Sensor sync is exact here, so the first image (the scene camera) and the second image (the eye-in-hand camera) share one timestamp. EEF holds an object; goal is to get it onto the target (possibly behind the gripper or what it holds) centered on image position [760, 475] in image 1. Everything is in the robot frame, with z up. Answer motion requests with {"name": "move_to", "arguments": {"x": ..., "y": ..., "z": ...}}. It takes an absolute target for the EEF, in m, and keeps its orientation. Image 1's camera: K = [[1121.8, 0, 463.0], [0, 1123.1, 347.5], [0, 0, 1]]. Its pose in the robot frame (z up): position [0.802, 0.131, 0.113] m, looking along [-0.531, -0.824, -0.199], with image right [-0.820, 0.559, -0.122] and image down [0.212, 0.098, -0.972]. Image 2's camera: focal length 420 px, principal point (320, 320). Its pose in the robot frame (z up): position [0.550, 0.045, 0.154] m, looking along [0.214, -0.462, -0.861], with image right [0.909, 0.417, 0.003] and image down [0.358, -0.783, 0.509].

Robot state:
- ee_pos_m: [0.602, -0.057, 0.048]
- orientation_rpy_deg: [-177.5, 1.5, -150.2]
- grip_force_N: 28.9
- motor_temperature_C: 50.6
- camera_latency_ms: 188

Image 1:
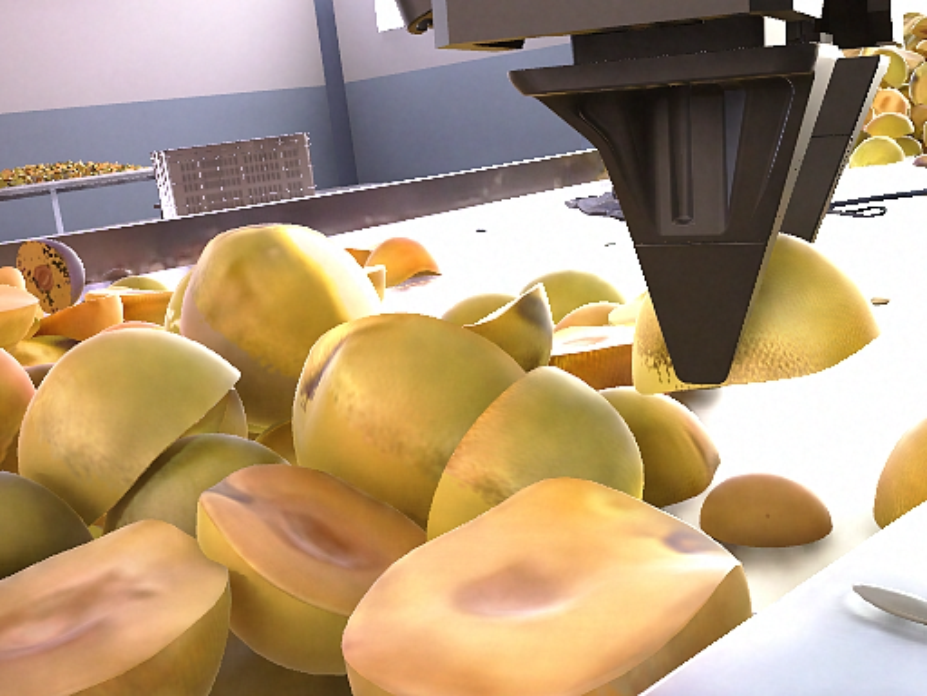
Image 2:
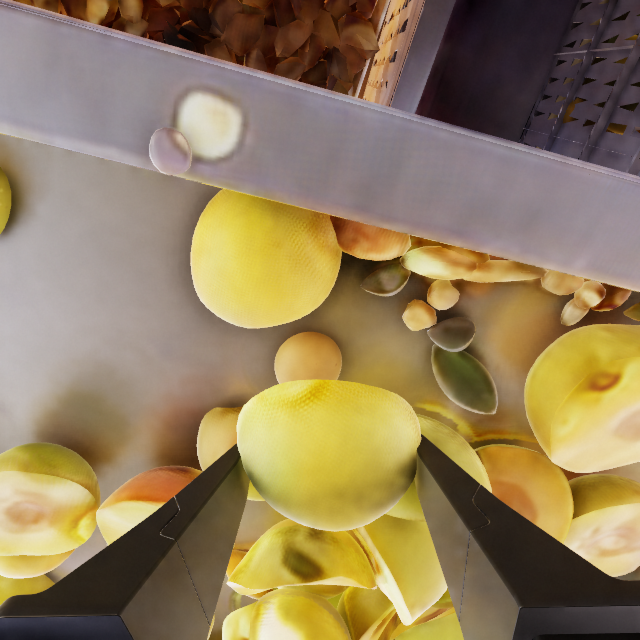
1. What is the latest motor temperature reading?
50.6 C
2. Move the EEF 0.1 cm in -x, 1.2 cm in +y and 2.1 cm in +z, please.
{"name": "move_to", "arguments": {"x": 0.601, "y": -0.045, "z": 0.069}}
